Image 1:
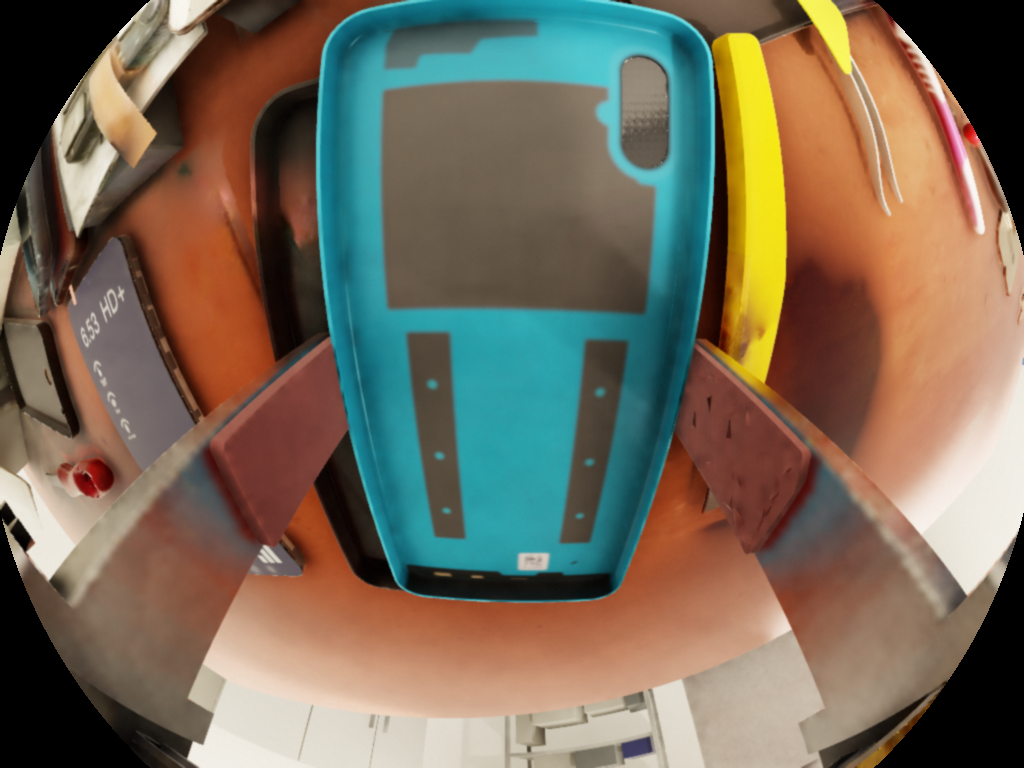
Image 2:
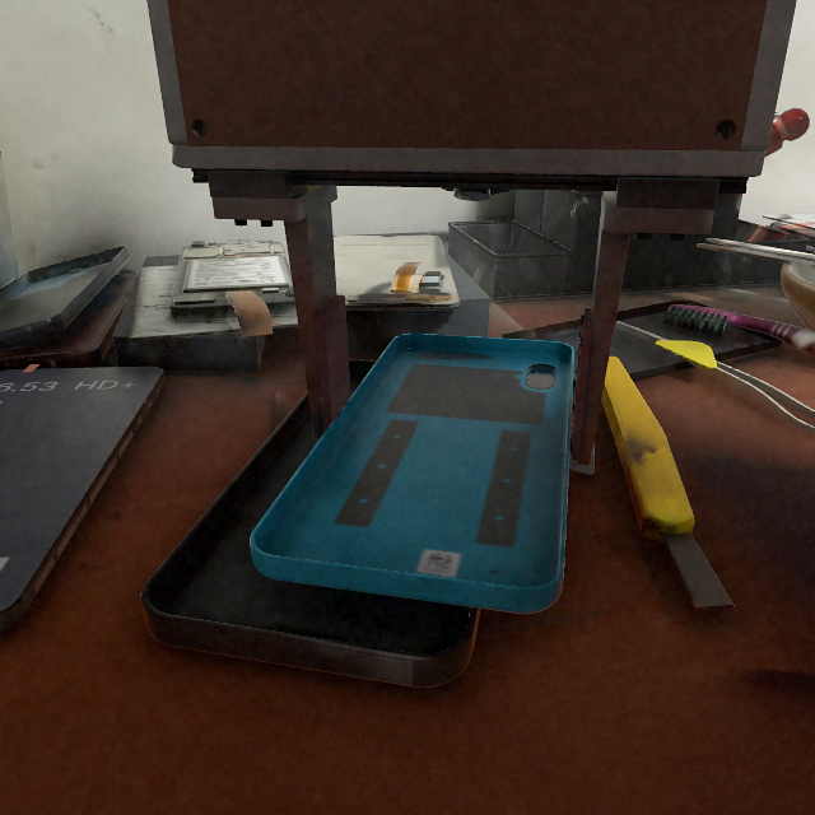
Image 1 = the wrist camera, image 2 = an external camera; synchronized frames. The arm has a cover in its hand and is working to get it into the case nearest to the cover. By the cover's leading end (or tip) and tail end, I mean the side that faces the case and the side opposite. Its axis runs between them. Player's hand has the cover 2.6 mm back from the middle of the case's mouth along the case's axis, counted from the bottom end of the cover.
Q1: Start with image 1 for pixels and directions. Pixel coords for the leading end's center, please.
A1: (511, 374)
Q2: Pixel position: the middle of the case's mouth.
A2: (422, 412)
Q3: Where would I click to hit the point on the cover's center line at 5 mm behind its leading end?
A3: (511, 384)
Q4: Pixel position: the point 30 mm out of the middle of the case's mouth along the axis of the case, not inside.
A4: (390, 493)
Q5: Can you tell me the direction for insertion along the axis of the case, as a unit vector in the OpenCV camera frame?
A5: [-0.01, -0.43, 0.90]
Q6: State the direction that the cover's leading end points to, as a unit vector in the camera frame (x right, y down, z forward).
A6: [0.01, -0.43, 0.90]
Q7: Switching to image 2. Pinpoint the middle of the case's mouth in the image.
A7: (378, 457)
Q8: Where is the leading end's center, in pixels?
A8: (451, 441)
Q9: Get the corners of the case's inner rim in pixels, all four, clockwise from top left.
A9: (338, 358), (517, 373), (461, 660), (129, 607)
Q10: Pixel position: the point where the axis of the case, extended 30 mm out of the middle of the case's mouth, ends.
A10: (377, 372)
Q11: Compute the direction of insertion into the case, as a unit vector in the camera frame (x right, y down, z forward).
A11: [0.00, 0.91, 0.42]
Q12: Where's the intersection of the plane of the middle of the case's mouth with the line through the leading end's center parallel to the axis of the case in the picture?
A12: (451, 447)
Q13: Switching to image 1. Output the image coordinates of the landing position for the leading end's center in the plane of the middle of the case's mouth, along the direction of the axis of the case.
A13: (511, 370)
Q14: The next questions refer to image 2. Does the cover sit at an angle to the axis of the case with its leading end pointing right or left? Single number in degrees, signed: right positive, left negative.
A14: 1
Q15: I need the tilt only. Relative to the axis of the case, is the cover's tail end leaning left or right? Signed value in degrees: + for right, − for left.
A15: -1
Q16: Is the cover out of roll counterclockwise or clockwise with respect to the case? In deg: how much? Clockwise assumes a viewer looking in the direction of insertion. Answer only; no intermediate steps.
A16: 1 degree clockwise
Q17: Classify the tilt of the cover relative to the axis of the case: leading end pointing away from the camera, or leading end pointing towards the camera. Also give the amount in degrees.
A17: 0 degrees
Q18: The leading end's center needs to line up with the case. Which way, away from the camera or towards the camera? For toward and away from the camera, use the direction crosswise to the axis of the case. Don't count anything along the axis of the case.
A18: towards
